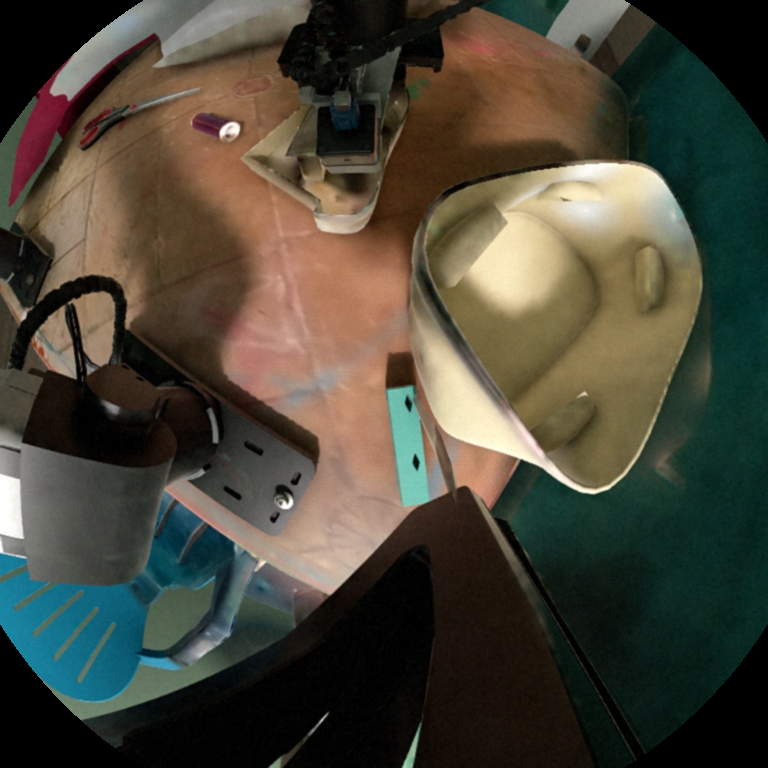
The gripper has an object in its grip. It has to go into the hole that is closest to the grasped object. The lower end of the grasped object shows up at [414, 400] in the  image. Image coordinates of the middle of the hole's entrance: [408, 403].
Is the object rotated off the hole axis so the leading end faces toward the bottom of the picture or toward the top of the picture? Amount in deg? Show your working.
Leading end at [414, 400]
50 mm back along its center line: [421, 416]
If it were straight, that would be at [430, 407]
The difference has a component of 8.6 px toward the bottom of the picture
At about 2.27 px/mm, that's 8.6 / 2.27 = 3.8 mm
Its tail end leans asin(3.8 / 50) = 4° that way, so its leading end points toward the top of the picture
Answer: Up, 4°

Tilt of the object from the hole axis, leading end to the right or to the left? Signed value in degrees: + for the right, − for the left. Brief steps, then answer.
Leading end at [414, 400]
50 mm back along its center line: [421, 416]
If it were straight, that would be at [430, 407]
The difference has a component of 8.9 px to the left
At about 2.24 px/mm, that's 8.9 / 2.24 = 4.0 mm
Its tail end leans asin(4.0 / 50) = 5° that way, so its leading end points to the right
Answer: 5
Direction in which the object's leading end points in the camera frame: [0.04, -0.09, 0.99]
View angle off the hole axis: 8°

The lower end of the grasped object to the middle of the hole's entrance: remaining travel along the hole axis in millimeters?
Hard to tell from nearly end-on: about 0 to 5 mm. A side view would help.
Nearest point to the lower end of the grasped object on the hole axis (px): [409, 403]
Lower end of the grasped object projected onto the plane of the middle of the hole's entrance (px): [414, 399]
